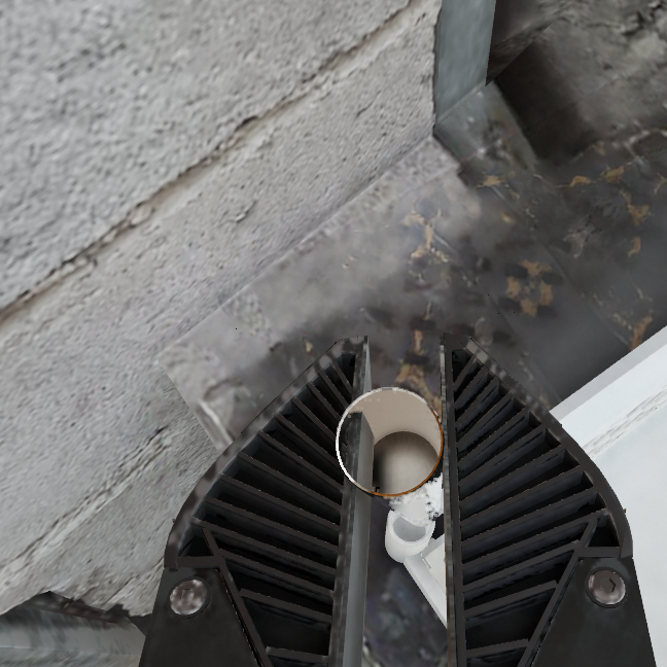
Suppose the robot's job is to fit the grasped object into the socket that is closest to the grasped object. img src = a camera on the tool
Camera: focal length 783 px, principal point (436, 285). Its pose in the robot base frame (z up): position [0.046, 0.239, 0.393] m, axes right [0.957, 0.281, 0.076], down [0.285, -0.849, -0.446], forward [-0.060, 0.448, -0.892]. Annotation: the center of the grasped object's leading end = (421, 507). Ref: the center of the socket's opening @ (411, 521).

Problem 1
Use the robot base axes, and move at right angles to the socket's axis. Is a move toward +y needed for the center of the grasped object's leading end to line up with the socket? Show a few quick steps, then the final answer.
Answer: Move to the right ≈ -4.2 mm, along [0.96, 0.28, 0.00]
Move toward the bottom of the picture ≈ 5.5 mm, along [0.28, -0.96, 0.00]
y: -4.2 × 0.28 + 5.5 × -0.96 = -6.5 mm
Answer: No

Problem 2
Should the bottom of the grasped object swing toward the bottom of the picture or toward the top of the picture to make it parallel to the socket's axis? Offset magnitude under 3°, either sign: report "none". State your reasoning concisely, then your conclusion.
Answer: Bottom at (421, 507)
50 mm back along its center line: (418, 501)
If it were straight, that would be at (429, 480)
The difference has a component of 20.5 px toward the bottom of the picture
At about 2.79 px/mm, that's 20.5 / 2.79 = 7.3 mm
Its top leans asin(7.3 / 50) = 8° that way, so its bottom points toward the top of the picture
Answer: Down

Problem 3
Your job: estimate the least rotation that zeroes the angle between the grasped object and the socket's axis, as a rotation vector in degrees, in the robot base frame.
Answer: [-9, 2, 0]

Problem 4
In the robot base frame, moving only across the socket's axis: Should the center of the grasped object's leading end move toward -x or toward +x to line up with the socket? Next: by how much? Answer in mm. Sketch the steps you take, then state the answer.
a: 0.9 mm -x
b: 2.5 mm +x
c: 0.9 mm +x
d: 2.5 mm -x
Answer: Move to the right ≈ -4.2 mm, along [0.96, 0.28, 0.00]
Move toward the bottom of the picture ≈ 5.5 mm, along [0.28, -0.96, 0.00]
x: -4.2 × 0.96 + 5.5 × 0.28 = -2.5 mm
Answer: d

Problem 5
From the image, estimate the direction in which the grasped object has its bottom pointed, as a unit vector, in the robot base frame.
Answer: [0.03, 0.16, -0.99]

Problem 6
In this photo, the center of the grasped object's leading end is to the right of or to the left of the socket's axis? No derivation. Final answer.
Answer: Right

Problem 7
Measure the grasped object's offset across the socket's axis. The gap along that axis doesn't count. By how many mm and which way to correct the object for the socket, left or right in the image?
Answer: 4.2 mm left

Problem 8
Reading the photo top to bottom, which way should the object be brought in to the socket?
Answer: Toward the bottom
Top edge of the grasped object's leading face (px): (421, 488)
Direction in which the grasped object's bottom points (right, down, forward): [0.00, 0.31, 0.95]
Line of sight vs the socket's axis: 10°

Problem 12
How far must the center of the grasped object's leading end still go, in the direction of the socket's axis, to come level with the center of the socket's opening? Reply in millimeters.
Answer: Unclear when looking along the axis: roughly 0 to 7 mm. A look from the side would help.
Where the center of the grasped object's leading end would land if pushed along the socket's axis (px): (421, 508)
